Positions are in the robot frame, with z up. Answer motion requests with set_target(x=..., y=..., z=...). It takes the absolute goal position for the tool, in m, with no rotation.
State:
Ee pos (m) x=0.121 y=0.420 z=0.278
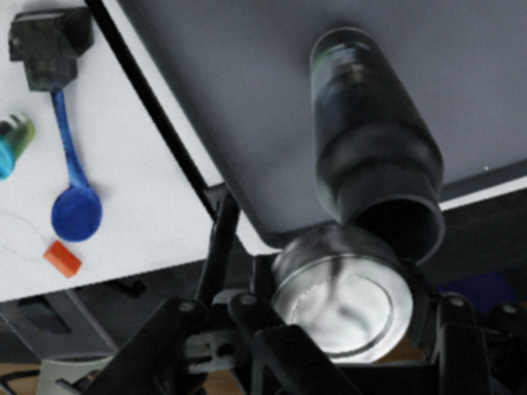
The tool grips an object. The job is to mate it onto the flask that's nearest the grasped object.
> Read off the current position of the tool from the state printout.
x=0.121 y=0.420 z=0.278
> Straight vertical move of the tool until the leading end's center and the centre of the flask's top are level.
set_target(x=0.121, y=0.420, z=0.255)
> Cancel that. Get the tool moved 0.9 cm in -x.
set_target(x=0.112, y=0.420, z=0.278)
